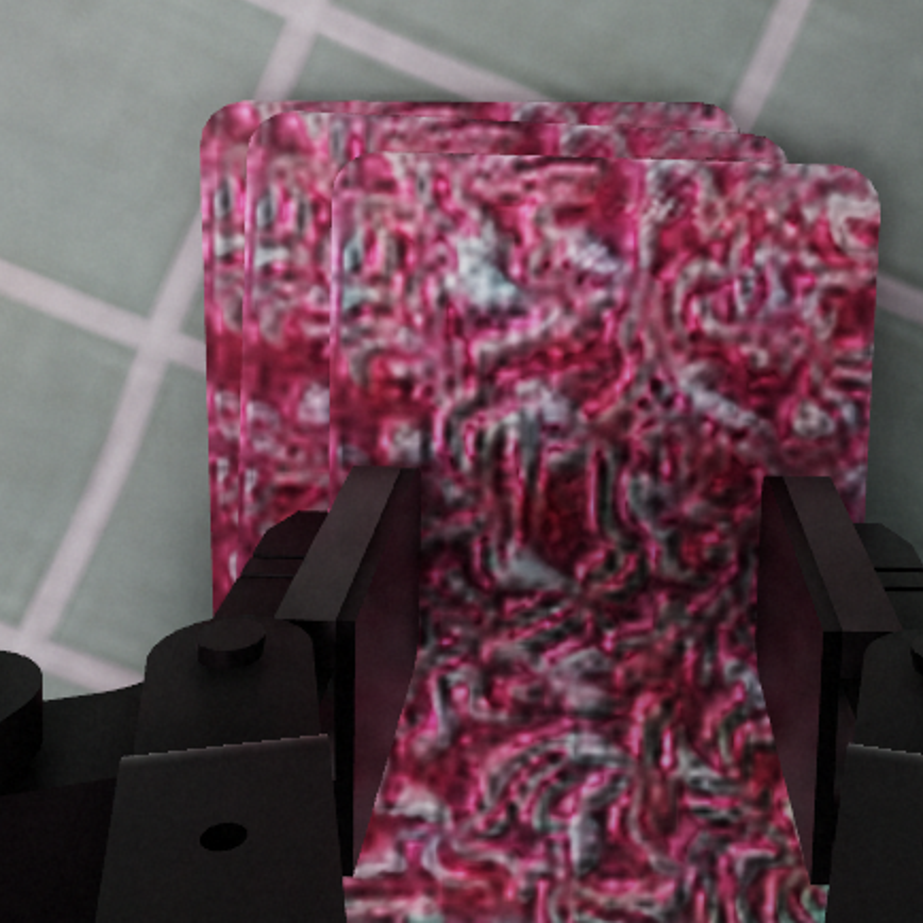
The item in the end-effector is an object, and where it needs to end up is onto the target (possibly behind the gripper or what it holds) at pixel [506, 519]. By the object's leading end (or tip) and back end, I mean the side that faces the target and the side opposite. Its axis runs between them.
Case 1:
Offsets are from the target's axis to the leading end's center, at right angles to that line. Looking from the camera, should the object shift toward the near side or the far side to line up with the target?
Near side
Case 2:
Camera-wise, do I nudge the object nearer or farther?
nearer
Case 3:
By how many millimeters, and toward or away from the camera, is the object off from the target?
3.3 mm away from the camera.
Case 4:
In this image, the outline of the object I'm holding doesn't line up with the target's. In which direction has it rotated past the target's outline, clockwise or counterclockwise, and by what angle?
Counterclockwise, 2°.
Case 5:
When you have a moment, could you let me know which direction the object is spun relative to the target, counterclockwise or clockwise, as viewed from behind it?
Counterclockwise
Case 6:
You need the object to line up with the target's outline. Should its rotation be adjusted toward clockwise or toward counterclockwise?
It should be adjusted toward clockwise.
